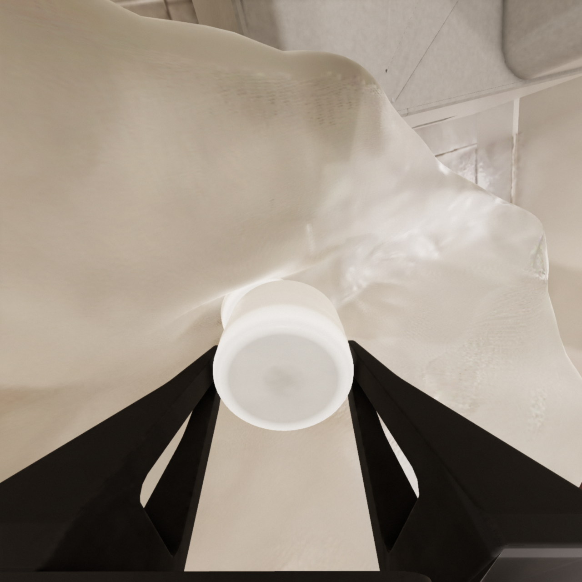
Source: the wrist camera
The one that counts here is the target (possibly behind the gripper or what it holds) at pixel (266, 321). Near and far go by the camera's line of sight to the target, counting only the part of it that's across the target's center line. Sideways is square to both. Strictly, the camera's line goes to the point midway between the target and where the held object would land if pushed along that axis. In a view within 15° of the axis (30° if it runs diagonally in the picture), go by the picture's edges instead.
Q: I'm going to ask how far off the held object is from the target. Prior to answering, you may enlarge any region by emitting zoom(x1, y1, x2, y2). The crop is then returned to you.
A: zoom(150, 170, 400, 420)
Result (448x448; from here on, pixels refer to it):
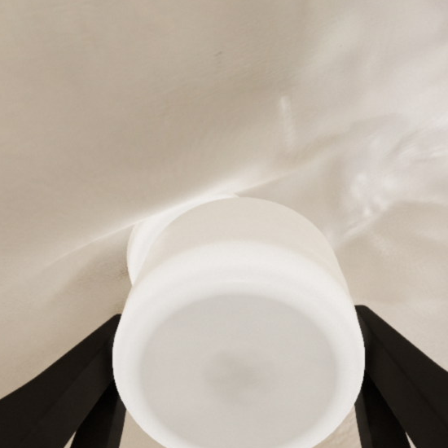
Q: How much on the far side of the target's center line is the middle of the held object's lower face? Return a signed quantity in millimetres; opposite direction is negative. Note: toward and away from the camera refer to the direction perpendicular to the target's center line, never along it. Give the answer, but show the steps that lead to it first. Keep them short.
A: Leading end at (241, 291), target at (208, 270)
Gap along the axis ≈ 39.7 mm
Pushed straight on, it lands at (210, 242)
Its miss has a component of 23.7 px to the near side
Scale that way ≈ 2.61 px/mm
Offset = 23.7 / 2.61 = 9.1 mm
Answer: -9.1
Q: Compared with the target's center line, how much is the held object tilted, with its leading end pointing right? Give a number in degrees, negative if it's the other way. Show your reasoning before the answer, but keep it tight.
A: Leading end at (241, 291)
30 mm back along its center line: (239, 364)
If it were straight, that would be at (280, 352)
The difference has a component of 42.1 px left
At about 4.8 px/mm, that's 42.1 / 4.8 = 8.8 mm
Its rear end leans asin(8.8 / 30) = 17° that way, so its leading end points right
Answer: 17
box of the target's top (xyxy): [135, 202, 274, 334]
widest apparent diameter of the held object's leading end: 200 px
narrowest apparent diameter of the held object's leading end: 173 px
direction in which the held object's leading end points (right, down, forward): [0.00, -0.37, 0.93]
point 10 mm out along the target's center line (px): (214, 282)
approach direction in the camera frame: [-0.29, -0.28, 0.91]
